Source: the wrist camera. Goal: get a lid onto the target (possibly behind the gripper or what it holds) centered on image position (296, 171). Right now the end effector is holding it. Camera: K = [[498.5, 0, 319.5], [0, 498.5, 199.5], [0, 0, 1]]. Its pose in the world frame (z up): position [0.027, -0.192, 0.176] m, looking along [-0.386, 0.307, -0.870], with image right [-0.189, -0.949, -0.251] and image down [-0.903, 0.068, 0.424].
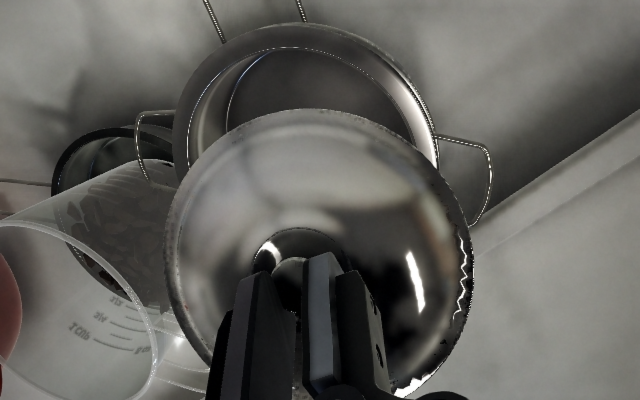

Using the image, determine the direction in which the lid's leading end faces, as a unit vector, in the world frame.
[-0.28, 0.10, -0.95]
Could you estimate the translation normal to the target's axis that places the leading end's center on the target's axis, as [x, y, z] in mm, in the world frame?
[17.1, 12.1, 0.0]
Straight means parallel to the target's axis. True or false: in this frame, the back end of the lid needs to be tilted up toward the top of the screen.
False
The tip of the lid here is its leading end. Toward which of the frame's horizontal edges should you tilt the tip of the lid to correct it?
Toward the top edge
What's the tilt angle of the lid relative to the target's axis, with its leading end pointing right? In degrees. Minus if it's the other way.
-3
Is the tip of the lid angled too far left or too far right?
Too far left
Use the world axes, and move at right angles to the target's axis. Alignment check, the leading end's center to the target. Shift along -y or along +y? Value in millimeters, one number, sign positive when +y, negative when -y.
12
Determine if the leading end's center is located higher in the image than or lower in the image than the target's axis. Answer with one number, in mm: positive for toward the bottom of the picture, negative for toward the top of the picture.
14
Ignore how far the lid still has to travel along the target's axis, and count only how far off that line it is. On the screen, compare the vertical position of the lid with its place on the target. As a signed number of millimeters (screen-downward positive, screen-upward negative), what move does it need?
-14 mm
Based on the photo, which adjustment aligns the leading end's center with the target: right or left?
left
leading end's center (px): (309, 269)
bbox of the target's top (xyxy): [171, 26, 439, 287]
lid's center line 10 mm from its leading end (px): (301, 279)
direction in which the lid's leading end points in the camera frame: [0.19, -0.14, 0.97]
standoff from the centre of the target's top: 38 mm
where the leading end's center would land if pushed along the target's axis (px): (337, 212)
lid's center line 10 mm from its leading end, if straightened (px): (299, 289)
